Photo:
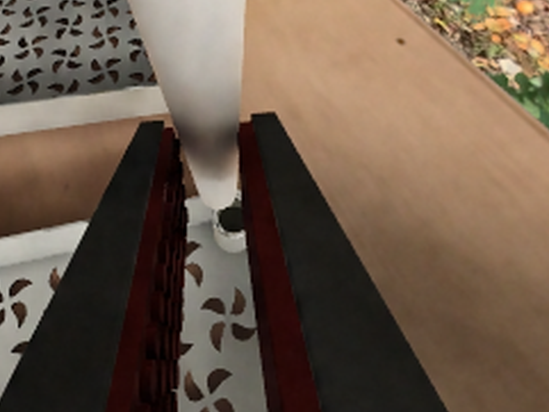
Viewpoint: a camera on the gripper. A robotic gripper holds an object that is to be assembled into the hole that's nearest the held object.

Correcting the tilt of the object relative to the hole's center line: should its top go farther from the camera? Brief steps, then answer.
Lower end at (217, 189)
50 mm back along its center line: (210, 145)
If it were straight, that would be at (213, 114)
The difference has a component of 29.7 px closer to the camera
At about 4.04 px/mm, that's 29.7 / 4.04 = 7.4 mm
Its top leans asin(7.4 / 50) = 9° that way, so its lower end points farther from the camera
Answer: yes
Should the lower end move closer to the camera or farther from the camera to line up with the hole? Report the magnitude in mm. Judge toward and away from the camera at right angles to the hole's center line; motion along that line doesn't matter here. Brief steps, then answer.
Lower end at (217, 189), hole at (233, 215)
Gap along the axis ≈ 30.4 mm
Pushed straight in, it lands at (219, 217)
Its miss has a component of 2.5 px closer to the camera
Scale that way ≈ 2.71 px/mm
Offset = 2.5 / 2.71 = 0.9 mm
Answer: 0.9 mm farther
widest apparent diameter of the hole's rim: 34 px
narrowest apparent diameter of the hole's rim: 32 px
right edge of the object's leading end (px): (236, 189)
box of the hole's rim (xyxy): [217, 198, 249, 232]
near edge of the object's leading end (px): (218, 209)
